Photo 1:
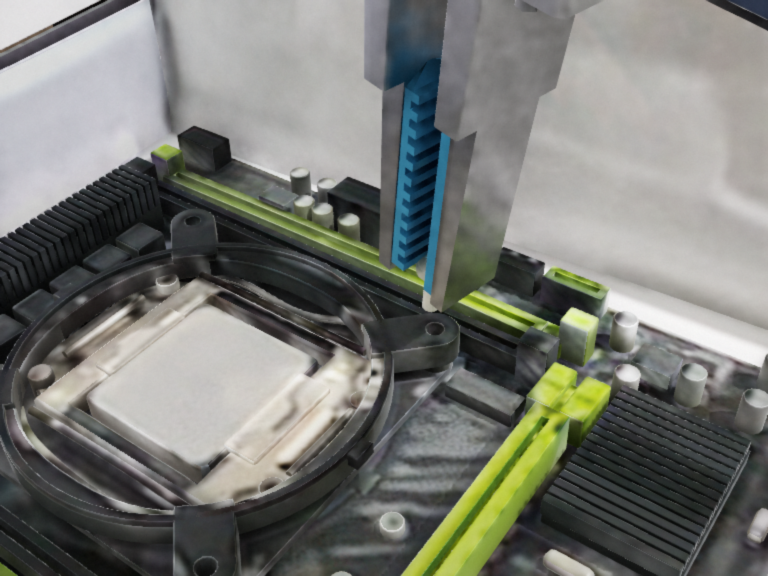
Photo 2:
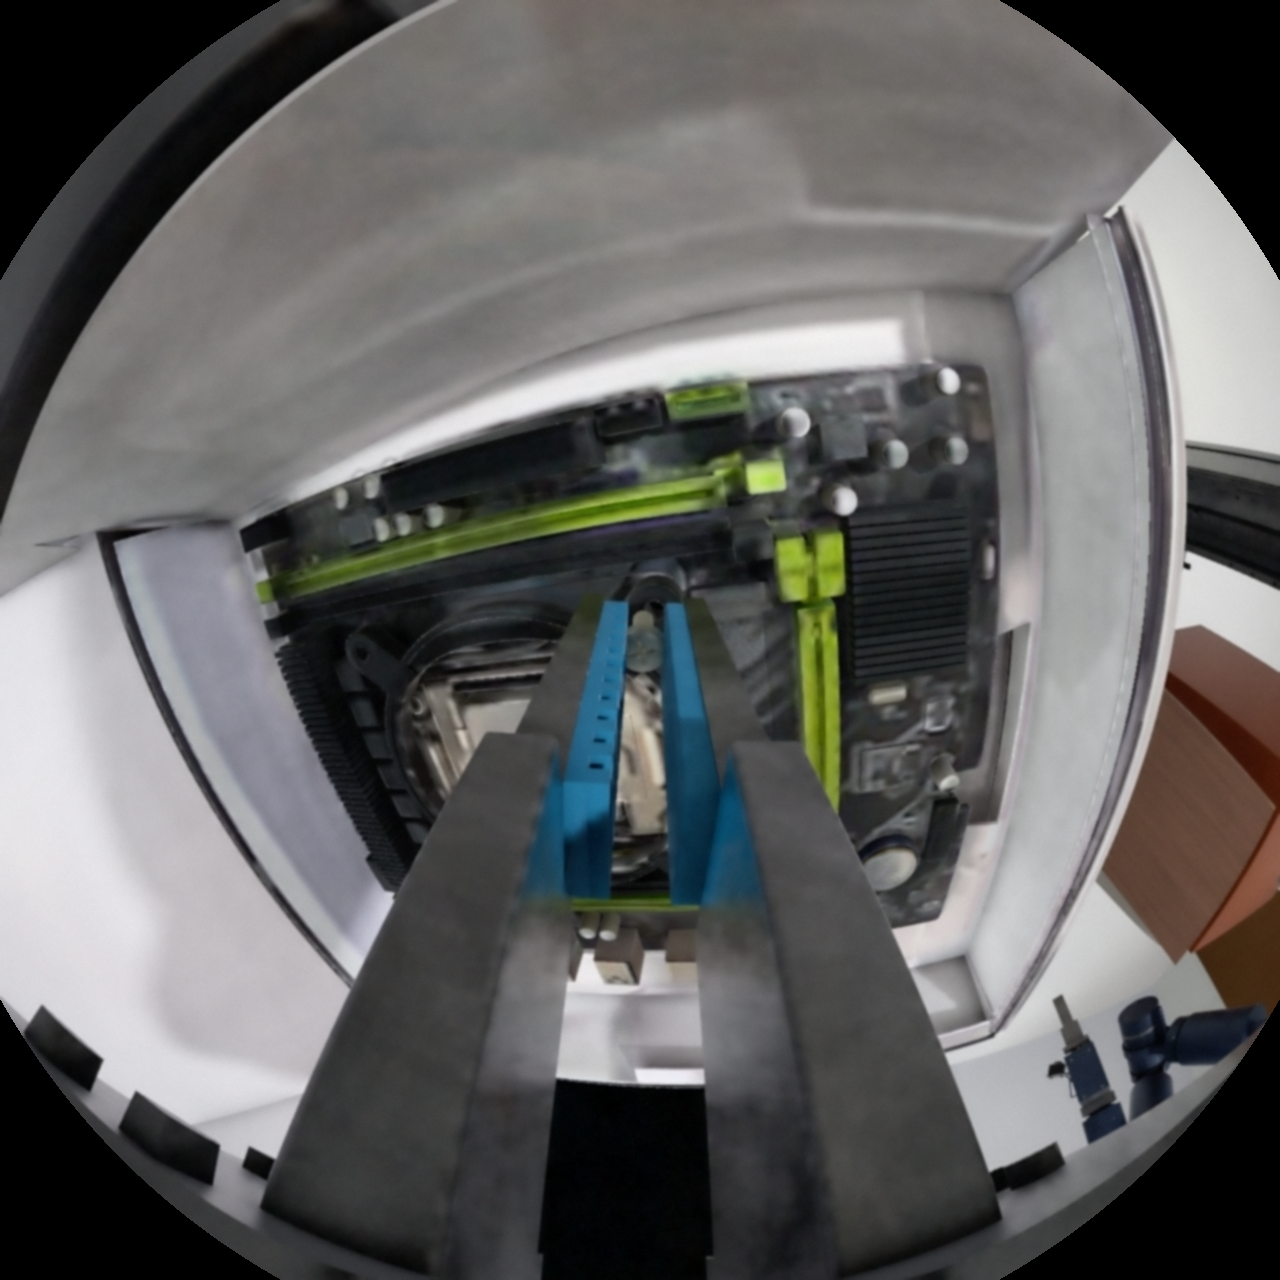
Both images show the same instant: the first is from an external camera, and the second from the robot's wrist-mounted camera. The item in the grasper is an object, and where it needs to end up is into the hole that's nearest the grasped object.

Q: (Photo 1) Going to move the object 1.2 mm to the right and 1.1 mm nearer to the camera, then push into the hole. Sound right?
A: No. Tilt the object's rear end 3 degrees to the left and 6 degrees further from the camera, pivoting on its leading end. Then make that move, and push it straight in.
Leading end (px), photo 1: (430,306)
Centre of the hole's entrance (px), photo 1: (434,328)
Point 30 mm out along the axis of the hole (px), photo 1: (437,226)
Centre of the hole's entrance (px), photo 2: (654,610)
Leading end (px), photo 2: (643,619)
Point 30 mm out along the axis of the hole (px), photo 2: (633,672)
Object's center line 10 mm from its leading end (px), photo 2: (642,640)
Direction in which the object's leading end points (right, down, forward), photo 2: [0.02, -0.41, 0.91]
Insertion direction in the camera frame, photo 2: [0.13, -0.37, 0.92]
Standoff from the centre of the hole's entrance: 5.8 mm
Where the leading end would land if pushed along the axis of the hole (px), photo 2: (646,610)
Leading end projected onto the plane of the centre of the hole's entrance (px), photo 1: (430,325)
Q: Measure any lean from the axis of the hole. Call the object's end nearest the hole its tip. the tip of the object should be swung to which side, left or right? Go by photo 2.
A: right
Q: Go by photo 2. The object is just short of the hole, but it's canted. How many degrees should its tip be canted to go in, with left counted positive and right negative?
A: -7°
